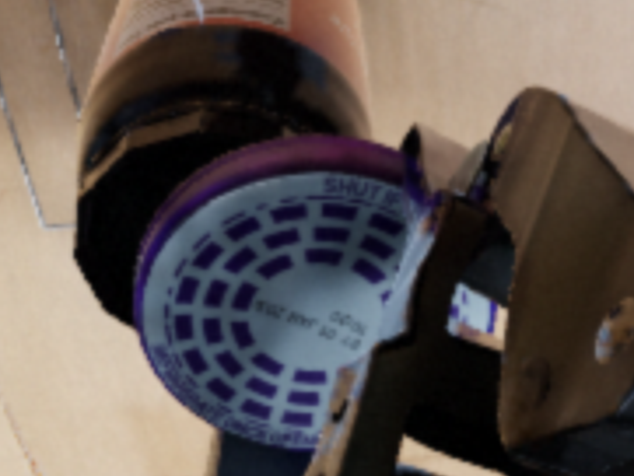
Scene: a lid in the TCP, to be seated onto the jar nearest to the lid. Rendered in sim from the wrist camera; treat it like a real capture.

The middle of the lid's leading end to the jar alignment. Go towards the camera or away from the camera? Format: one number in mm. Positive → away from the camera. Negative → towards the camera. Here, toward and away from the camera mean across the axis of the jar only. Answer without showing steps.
7.1
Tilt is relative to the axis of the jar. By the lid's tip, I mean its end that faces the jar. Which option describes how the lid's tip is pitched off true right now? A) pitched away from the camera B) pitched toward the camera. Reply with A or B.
A
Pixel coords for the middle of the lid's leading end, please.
(315, 293)
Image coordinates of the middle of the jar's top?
(215, 255)
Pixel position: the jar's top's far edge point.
(215, 358)
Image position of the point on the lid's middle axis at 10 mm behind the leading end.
(316, 326)
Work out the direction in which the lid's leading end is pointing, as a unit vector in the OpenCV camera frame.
[-0.04, -0.44, 0.90]
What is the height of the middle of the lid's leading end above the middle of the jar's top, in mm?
18.7
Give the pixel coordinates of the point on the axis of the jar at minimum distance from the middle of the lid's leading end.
(209, 317)
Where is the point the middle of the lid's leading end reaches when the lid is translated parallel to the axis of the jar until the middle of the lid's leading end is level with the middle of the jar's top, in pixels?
(313, 232)
